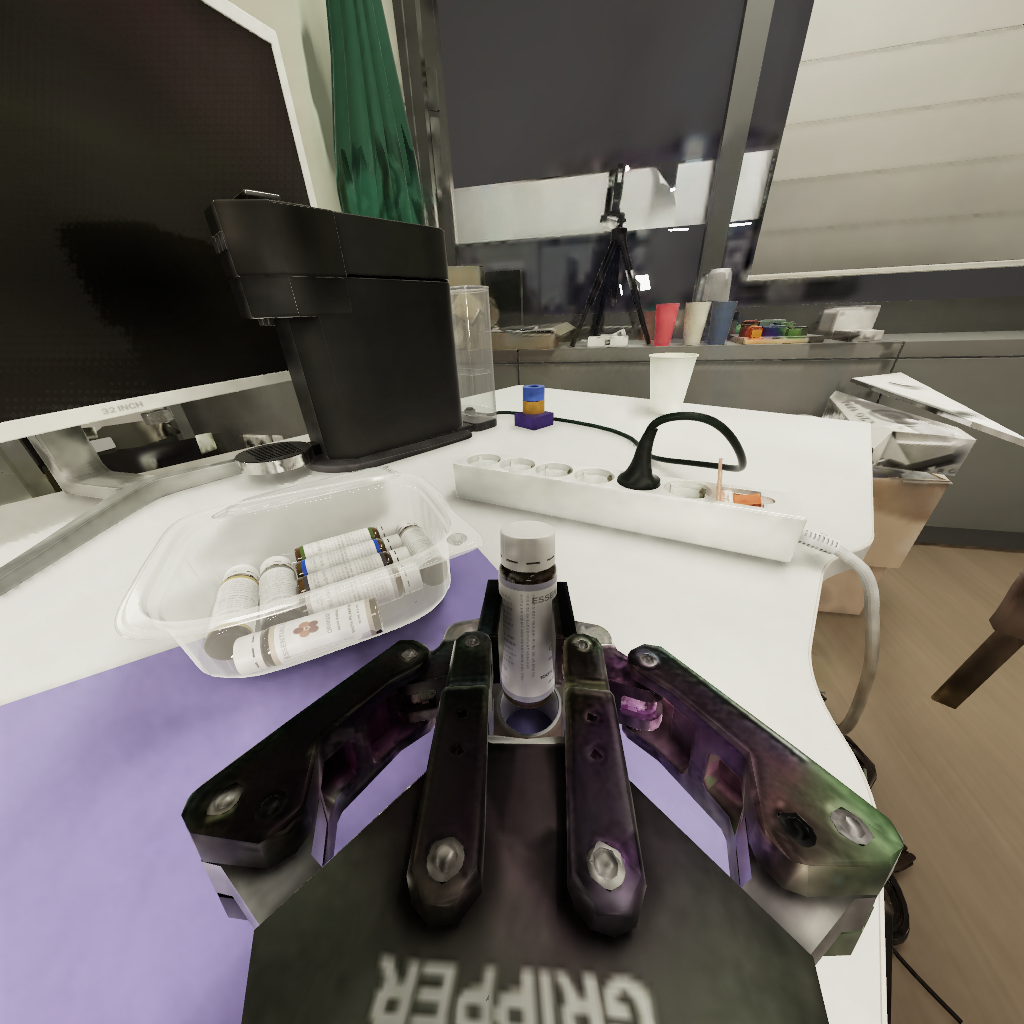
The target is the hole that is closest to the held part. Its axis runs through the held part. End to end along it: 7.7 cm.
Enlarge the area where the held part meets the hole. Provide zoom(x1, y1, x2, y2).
zoom(340, 480, 660, 800)
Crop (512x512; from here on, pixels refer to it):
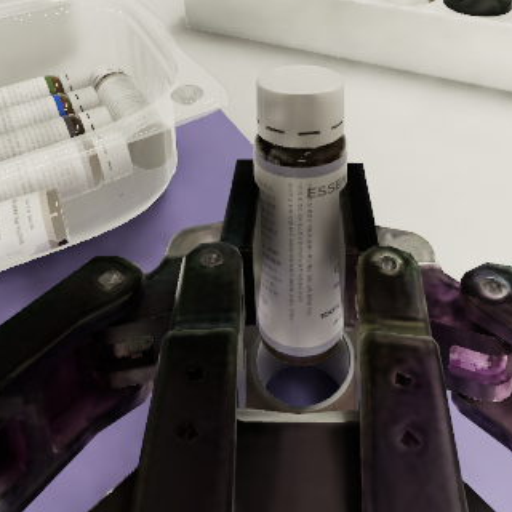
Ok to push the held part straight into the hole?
Not yet. Swing the held part's rear end 11° nearer to the camera, pivoting on its lower end. Move the held part 1.7 mm nearer to the camera. Then guide it straight in.
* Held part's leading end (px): (300,333)
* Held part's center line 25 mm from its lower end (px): (300,259)
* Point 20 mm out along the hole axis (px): (302,311)
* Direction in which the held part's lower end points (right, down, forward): [0.02, 0.95, 0.30]
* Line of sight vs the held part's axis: 46°
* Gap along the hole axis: 8.1 mm
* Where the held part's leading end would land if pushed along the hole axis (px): (301,352)
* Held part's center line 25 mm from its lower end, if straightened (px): (299,272)
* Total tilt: 11°
